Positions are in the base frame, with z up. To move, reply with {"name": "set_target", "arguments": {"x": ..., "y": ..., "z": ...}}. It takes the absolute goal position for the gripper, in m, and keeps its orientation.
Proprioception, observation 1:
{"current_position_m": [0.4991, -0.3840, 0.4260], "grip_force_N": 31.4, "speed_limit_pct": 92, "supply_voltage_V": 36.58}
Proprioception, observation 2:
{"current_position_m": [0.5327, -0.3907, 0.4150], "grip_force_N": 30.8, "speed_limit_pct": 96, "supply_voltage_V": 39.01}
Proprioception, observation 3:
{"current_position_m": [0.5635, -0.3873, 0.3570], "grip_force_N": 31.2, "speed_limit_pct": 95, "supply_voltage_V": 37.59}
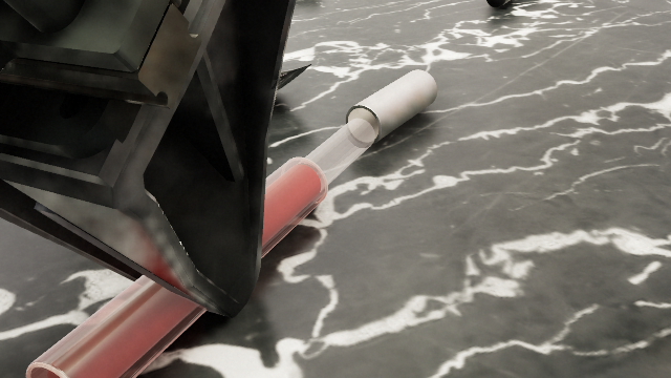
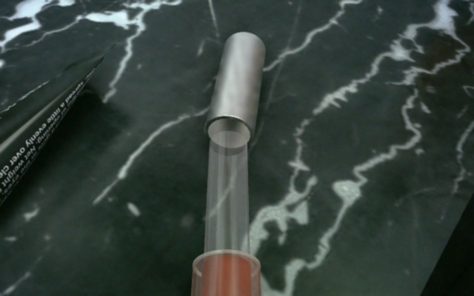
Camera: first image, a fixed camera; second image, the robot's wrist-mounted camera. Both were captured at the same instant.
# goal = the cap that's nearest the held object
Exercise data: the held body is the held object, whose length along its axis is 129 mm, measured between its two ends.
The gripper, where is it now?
[0.5635, -0.3873, 0.3570]
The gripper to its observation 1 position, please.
{"name": "set_target", "arguments": {"x": 0.4991, "y": -0.3840, "z": 0.4260}}
